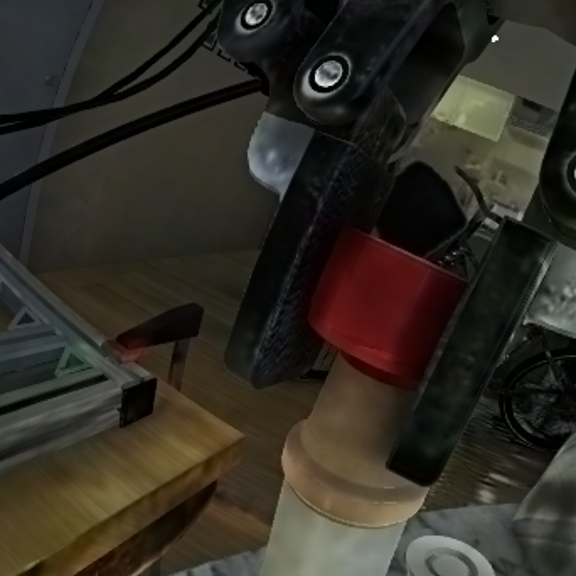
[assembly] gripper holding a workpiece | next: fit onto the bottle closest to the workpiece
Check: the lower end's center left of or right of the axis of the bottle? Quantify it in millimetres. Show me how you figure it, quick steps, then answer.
Lower end at [377, 347], bottle at [392, 364]
Gap along the axis ≈ 2.7 mm
Pushed straight on, it lands at [372, 362]
Its miss has a component of 19.3 px left
Scale that way ≈ 6.28 px/mm
Offset = 19.3 / 6.28 = 3.1 mm
So: Left, 3.1 mm
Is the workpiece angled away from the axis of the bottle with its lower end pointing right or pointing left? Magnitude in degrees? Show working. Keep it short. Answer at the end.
Lower end at [377, 347]
10 mm back along its center line: [403, 288]
If it were straight, that would be at [399, 287]
The difference has a component of 4.6 px right
At about 6.57 px/mm, that's 4.6 / 6.57 = 0.7 mm
Its tail end leans asin(0.7 / 10) = 4° that way, so its lower end points left
So: Left, 4°
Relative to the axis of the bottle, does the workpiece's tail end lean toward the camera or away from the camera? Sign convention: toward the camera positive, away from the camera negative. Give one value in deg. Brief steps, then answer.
If it were straight, the workpiece would be seen about 72° from end-on
It's seen about 78° from end-on
Its tail end leans 78 - 72 = 6° away from the camera, so its lower end points toward the camera
So: -6
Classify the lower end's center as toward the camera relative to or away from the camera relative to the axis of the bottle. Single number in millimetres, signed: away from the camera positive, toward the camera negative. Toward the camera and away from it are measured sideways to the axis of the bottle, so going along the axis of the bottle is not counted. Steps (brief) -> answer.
Lower end at [377, 347], bottle at [392, 364]
Gap along the axis ≈ 2.7 mm
Pushed straight on, it lands at [372, 362]
Its miss has a component of 5.0 px toward the camera
Scale that way ≈ 2.08 px/mm
Offset = 5.0 / 2.08 = 2.4 mm
So: -2.4
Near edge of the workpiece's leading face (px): [369, 365]
